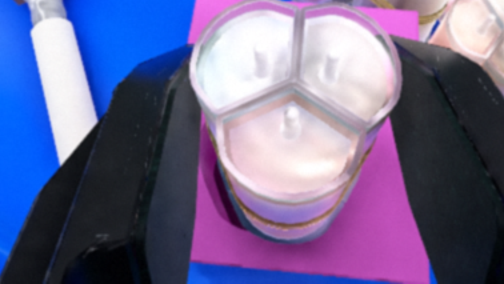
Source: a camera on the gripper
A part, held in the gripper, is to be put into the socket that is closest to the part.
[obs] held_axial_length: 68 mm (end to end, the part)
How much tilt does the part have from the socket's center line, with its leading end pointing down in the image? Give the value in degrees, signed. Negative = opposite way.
1

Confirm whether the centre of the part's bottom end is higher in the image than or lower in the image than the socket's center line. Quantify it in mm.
Lower, 3.0 mm

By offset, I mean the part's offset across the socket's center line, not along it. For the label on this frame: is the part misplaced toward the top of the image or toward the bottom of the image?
Bottom

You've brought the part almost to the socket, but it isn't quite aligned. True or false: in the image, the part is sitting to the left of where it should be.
False

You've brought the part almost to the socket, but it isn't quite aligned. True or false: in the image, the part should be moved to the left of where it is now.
True

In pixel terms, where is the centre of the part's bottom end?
[288, 164]

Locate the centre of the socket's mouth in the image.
[266, 154]

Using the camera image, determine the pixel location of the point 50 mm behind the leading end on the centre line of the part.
[292, 107]

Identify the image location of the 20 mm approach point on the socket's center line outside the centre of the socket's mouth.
[263, 137]

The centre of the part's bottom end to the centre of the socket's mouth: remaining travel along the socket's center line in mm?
Unclear when looking along the axis: about 0 to 4 mm. A side view would settle it.

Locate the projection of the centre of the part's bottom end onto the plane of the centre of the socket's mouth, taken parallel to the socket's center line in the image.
[288, 165]

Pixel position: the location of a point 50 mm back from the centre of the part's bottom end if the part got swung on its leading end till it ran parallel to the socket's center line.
[289, 113]
